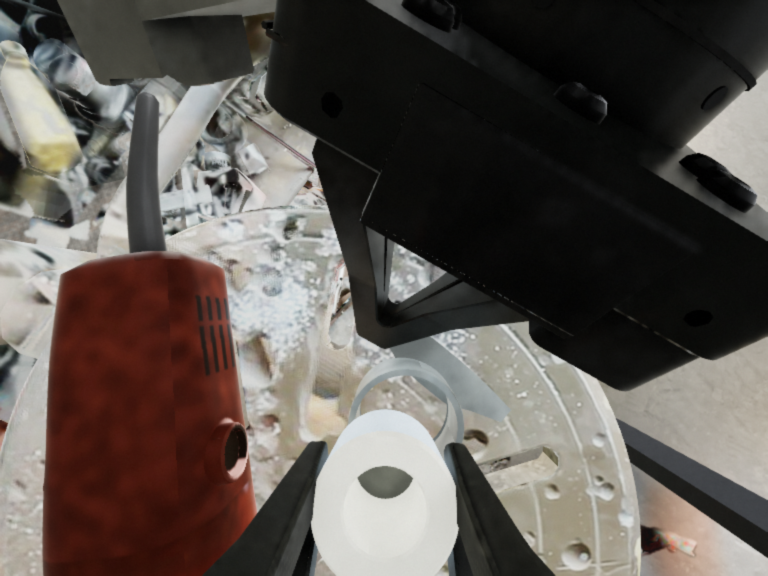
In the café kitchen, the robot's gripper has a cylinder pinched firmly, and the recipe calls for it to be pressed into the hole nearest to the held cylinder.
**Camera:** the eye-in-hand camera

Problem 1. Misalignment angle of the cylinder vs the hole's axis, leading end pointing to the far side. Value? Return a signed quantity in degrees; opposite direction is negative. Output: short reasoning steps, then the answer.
If it were straight, the cylinder would be seen about 26° from end-on
It's seen about 17° from end-on
Its rear end leans 26 - 17 = 9° to the near side, so its leading end points to the far side
Answer: 9
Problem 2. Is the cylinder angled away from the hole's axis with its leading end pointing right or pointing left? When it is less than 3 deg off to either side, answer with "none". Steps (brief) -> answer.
Leading end at (385,464)
30 mm back along its center line: (385,507)
If it were straight, that would be at (383,528)
The difference has a component of 2.6 px right
At about 4.27 px/mm, that's 2.6 / 4.27 = 0.6 mm
Its rear end leans asin(0.6 / 30) = 1° that way, so its leading end points left
Answer: none
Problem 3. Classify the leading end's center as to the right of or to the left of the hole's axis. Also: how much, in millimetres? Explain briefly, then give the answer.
Leading end at (385,464), hole at (405,427)
Gap along the axis ≈ 5.6 mm
Pushed straight in, it lands at (385,456)
Its miss has a component of 21.1 px left
Scale that way ≈ 2.95 px/mm
Offset = 21.1 / 2.95 = 7.2 mm
Answer: Left, 7.2 mm
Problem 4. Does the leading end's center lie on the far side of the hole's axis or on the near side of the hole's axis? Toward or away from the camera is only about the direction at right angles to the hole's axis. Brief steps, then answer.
Leading end at (385,464), hole at (405,427)
Gap along the axis ≈ 5.6 mm
Pushed straight in, it lands at (385,456)
Its miss has a component of 28.7 px to the far side
Scale that way ≈ 2.99 px/mm
Offset = 28.7 / 2.99 = 9.6 mm
Answer: Far side
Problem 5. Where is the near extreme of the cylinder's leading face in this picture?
(383,408)
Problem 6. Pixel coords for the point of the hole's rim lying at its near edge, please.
(404,375)
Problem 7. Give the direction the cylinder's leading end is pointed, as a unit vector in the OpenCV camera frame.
[0.01, 0.18, 0.98]
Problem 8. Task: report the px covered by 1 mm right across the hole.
2.9
